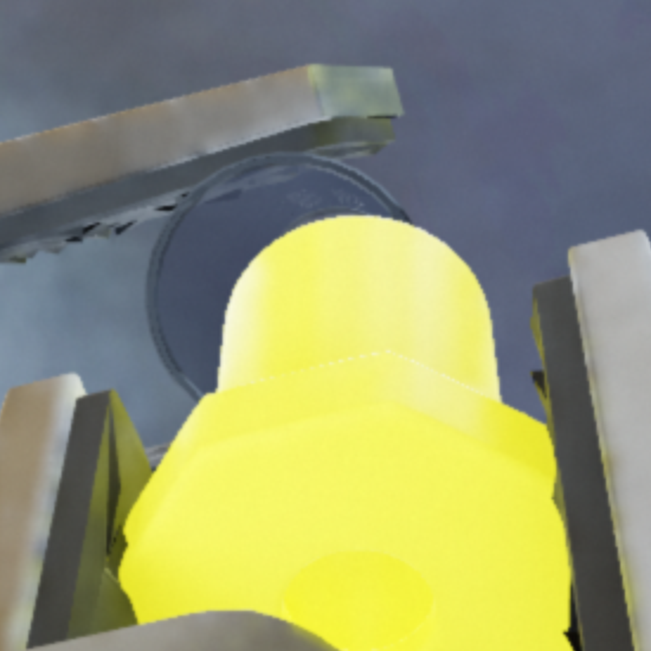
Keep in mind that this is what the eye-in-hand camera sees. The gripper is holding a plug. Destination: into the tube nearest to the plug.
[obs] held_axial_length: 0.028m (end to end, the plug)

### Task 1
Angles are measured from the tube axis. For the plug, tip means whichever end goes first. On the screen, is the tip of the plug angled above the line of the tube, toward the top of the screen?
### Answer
Yes
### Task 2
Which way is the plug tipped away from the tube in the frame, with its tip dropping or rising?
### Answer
rising
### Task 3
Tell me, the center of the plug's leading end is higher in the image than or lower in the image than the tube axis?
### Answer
lower
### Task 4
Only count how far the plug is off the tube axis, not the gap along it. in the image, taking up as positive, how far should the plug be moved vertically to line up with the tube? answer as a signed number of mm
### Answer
+1.9 mm
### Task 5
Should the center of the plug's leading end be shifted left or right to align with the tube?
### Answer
left
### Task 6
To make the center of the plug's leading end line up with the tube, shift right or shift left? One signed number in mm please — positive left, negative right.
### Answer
4.7
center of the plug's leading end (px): (357, 330)
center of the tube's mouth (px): (287, 296)
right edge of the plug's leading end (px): (490, 330)
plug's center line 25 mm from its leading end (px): (358, 574)
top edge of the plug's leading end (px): (358, 212)
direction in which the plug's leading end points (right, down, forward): [0.06, -0.53, 0.85]
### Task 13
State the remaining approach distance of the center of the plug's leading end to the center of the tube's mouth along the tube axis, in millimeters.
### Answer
Hard to tell when looking along the axis: roughly 2 to 18 mm. A side view would help.
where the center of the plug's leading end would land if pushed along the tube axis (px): (359, 325)
